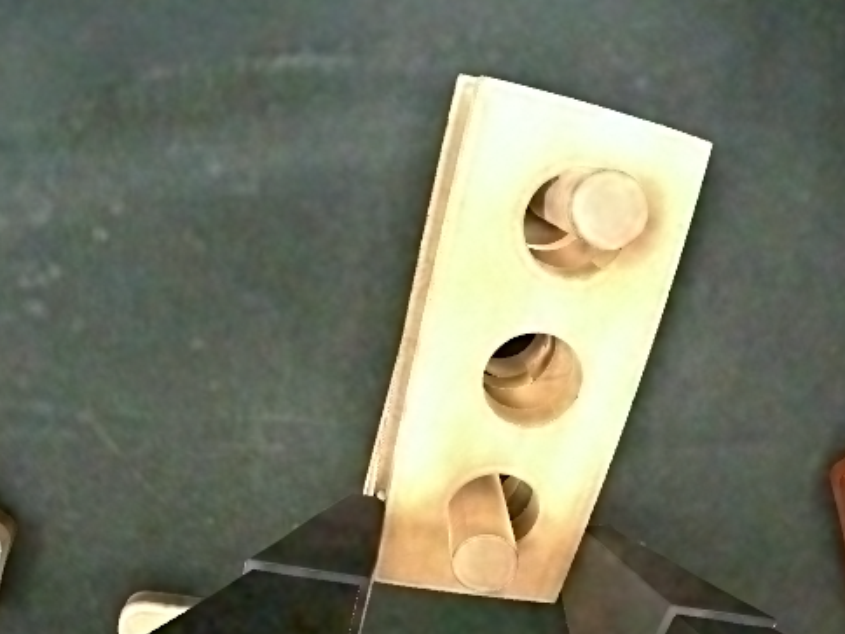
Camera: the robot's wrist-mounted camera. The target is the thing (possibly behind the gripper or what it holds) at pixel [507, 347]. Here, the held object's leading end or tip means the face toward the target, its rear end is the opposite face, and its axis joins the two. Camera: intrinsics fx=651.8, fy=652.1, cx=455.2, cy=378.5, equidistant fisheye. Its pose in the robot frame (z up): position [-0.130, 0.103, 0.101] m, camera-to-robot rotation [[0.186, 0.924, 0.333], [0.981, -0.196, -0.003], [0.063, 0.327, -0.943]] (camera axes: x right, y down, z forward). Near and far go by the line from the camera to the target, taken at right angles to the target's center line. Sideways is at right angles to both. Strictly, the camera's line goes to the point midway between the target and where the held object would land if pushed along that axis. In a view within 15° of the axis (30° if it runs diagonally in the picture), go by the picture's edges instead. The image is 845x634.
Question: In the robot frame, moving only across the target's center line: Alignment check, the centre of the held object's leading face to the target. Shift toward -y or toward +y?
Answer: -y
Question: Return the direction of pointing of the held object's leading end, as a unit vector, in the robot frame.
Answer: [-0.07, 0.01, -1.00]
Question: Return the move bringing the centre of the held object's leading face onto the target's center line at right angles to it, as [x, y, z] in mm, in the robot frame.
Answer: [-1.8, -0.9, 0.0]
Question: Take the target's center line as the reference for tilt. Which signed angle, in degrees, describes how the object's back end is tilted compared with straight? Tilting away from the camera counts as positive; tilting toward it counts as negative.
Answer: +3.9°
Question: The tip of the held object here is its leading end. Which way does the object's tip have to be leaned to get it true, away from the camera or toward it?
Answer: Away
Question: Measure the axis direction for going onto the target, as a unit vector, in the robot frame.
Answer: [0.00, 0.00, -1.00]
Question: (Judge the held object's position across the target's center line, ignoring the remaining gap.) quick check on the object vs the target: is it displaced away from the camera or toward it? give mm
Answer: away from the camera, 2.0 mm
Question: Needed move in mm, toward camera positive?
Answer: 2.0 mm
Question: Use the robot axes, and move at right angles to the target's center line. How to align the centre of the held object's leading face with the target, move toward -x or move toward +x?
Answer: -x
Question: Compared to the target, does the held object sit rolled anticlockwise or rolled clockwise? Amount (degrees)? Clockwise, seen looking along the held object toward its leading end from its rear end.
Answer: 0.2° clockwise
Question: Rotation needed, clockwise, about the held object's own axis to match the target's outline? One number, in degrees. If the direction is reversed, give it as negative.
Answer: -0.2
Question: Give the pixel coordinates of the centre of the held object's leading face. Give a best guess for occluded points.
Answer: x=522, y=369
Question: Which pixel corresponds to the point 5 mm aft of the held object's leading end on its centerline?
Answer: x=528, y=385
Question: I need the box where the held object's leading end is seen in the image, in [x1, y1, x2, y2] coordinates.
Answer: [372, 77, 695, 582]
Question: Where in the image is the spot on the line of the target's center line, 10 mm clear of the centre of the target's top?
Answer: x=519, y=370
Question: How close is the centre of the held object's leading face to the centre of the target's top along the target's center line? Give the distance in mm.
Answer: 5.0 mm
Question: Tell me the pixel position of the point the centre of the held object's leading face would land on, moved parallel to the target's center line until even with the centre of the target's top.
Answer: x=516, y=358
